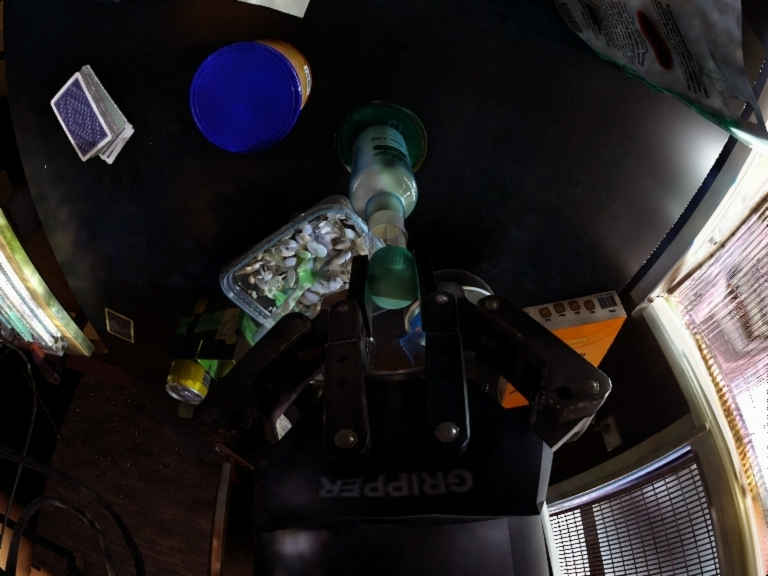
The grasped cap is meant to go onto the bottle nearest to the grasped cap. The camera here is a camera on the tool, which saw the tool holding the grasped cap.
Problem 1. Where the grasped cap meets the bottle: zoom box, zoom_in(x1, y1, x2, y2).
zoom_in(340, 200, 440, 300)
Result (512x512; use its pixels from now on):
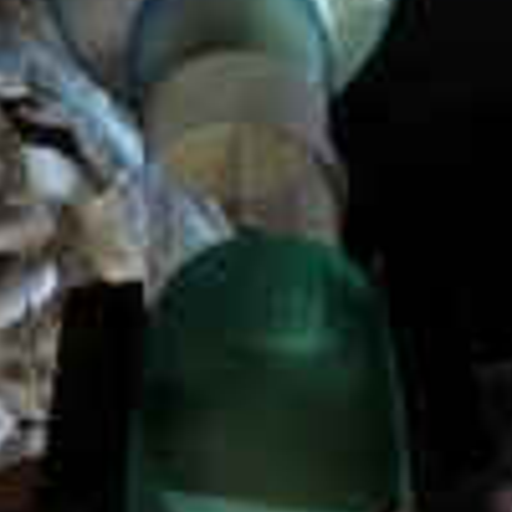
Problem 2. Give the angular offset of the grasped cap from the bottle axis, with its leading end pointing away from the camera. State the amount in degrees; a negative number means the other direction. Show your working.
Leading end at [266, 339]
20 mm back along its center line: [271, 452]
If it were straight, that would be at [278, 482]
The difference has a component of 27.3 px nearer to the camera
At about 7.34 px/mm, that's 27.3 / 7.34 = 3.7 mm
Its rear end leans asin(3.7 / 20) = 11° that way, so its leading end points further from the camera
Final answer: 11
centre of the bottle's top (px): [246, 291]
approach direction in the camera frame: [-0.04, -0.72, 0.69]
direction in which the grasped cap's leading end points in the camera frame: [0.00, -0.58, 0.81]
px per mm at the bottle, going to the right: 9.5
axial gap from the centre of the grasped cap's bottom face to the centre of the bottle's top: 7.4 mm
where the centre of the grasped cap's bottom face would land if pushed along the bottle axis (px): [262, 292]
